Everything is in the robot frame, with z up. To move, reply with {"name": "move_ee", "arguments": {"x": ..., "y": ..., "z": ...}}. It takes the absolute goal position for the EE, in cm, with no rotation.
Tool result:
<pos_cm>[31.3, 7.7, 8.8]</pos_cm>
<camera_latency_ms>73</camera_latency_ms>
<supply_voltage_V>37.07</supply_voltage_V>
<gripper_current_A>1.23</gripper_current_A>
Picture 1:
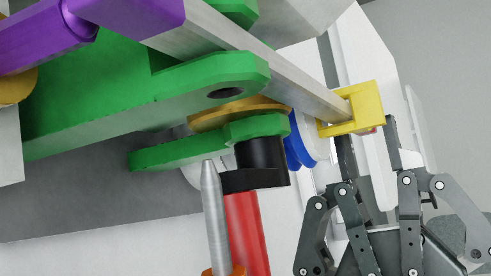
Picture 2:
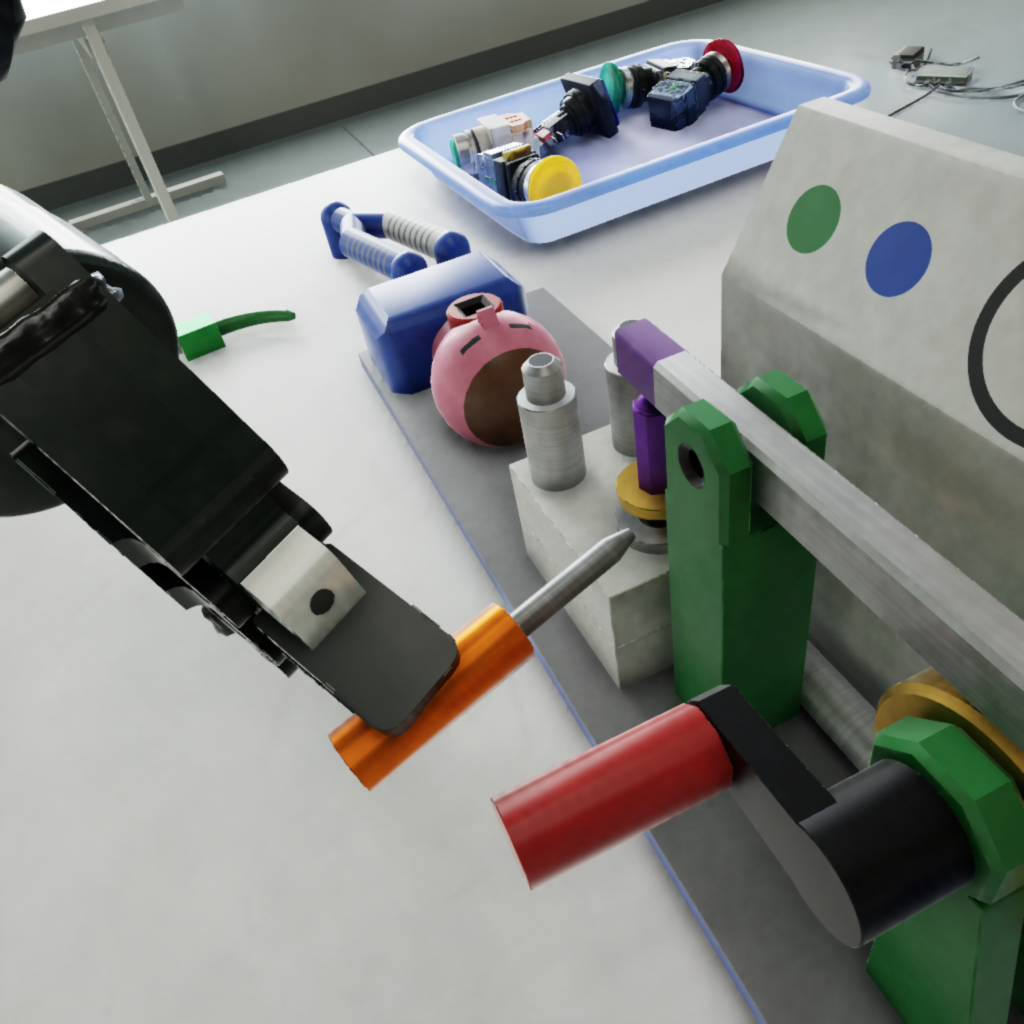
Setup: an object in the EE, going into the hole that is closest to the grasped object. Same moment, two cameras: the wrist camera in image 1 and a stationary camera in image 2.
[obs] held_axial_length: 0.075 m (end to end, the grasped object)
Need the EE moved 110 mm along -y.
{"name": "move_ee", "arguments": {"x": 31.3, "y": -3.3, "z": 8.8}}
